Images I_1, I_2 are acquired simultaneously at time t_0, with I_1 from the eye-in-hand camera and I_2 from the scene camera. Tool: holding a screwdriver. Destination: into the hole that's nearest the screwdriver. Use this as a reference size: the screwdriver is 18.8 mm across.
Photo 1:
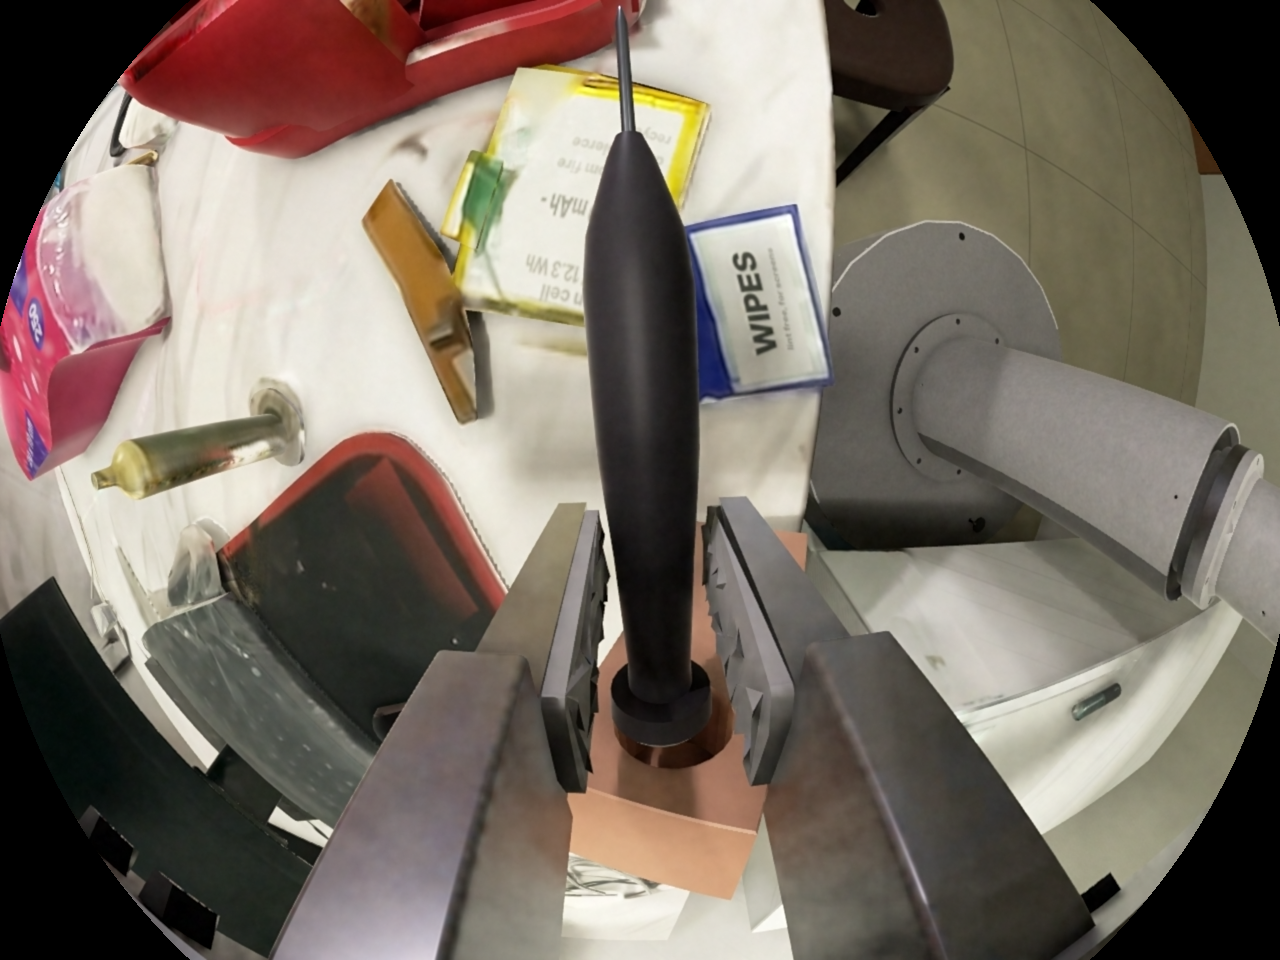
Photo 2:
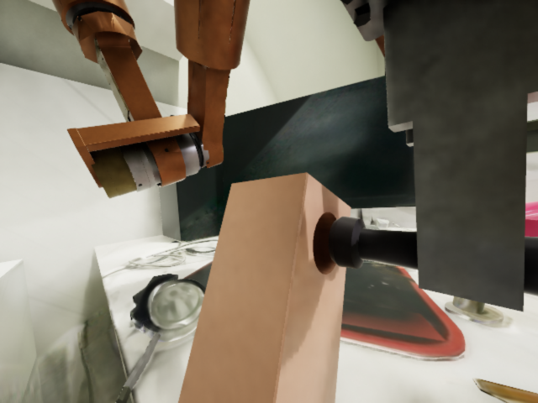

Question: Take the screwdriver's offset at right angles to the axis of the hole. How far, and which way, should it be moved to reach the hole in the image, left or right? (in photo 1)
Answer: 2.3 mm right
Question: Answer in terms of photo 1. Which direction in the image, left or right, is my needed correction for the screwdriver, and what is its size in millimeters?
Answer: Right, 2.3 mm
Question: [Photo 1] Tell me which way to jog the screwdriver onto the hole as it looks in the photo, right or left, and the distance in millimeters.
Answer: Right, 2.3 millimeters
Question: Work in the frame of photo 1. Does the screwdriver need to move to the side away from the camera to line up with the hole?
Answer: Yes
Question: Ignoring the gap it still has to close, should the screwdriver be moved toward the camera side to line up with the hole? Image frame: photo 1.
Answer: No
